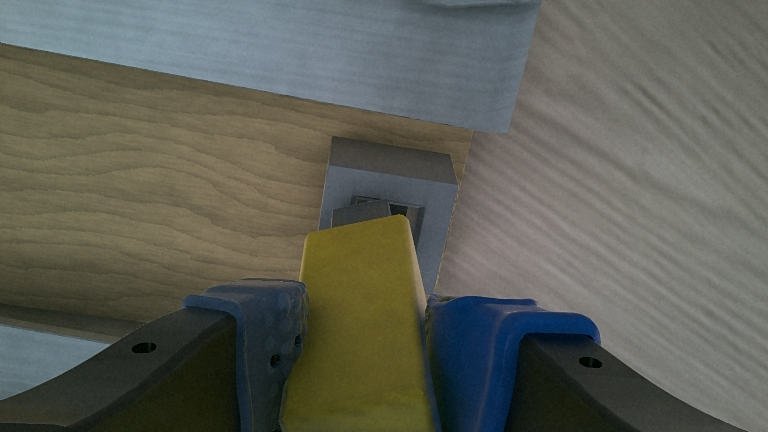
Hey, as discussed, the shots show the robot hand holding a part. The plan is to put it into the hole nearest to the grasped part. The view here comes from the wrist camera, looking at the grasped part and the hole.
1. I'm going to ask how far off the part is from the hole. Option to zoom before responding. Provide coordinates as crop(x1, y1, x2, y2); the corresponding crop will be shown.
crop(270, 110, 480, 320)
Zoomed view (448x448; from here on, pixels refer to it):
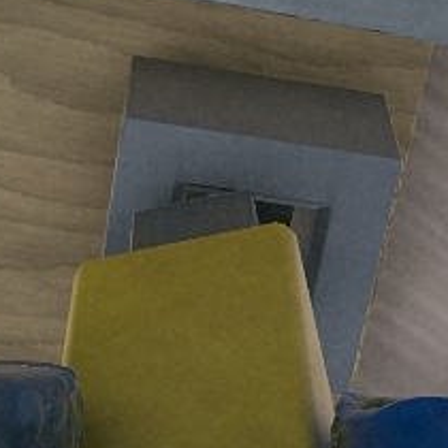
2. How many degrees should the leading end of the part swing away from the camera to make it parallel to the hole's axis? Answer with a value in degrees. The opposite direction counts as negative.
0
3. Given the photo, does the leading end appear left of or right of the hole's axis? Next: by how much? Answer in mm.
3.7 mm left
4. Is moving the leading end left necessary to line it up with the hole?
no
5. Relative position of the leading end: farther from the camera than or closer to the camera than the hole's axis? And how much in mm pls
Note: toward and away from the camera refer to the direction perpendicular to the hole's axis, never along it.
2.9 mm closer
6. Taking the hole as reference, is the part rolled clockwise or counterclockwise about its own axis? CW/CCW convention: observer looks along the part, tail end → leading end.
counterclockwise
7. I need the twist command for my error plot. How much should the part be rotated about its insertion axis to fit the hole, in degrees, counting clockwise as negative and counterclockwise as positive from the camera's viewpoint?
-22°
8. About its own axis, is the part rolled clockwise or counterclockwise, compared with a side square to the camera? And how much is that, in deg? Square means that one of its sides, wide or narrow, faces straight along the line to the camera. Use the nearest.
12° counterclockwise
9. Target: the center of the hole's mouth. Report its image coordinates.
[240, 263]
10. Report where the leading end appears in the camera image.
[204, 241]
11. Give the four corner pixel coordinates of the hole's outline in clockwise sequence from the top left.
[179, 186], [327, 208], [299, 337], [156, 317]
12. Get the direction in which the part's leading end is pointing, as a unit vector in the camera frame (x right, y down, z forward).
[-0.03, -0.43, 0.90]
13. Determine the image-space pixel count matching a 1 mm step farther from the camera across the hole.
8.7
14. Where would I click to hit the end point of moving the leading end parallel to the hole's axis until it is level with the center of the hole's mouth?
[204, 238]
